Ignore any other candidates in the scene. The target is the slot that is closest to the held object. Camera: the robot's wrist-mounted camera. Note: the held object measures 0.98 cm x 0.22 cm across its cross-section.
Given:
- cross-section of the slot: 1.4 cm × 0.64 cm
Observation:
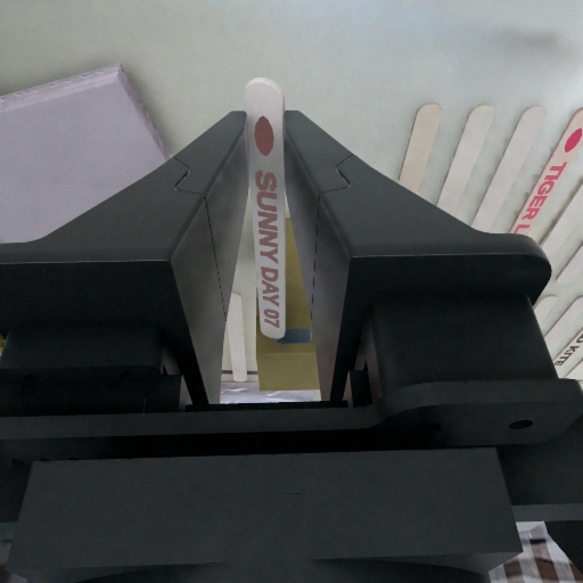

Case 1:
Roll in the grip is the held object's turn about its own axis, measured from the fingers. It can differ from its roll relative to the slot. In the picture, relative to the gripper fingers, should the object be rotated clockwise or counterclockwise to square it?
It should be rotated counterclockwise.
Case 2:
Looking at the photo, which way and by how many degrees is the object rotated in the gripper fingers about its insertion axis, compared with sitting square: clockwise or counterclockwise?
clockwise, 15°
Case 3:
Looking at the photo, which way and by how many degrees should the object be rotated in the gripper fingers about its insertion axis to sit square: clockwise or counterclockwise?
counterclockwise, 15°
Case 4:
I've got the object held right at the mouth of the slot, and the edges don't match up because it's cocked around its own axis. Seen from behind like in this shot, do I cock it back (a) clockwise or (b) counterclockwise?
b
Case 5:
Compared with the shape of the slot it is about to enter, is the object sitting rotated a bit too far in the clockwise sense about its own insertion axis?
Yes
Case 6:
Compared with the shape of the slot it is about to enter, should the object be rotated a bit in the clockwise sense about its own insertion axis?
No
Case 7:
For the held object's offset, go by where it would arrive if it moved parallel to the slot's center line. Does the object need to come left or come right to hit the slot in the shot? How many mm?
Right, 7.9 mm
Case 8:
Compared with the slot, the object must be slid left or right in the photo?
Right
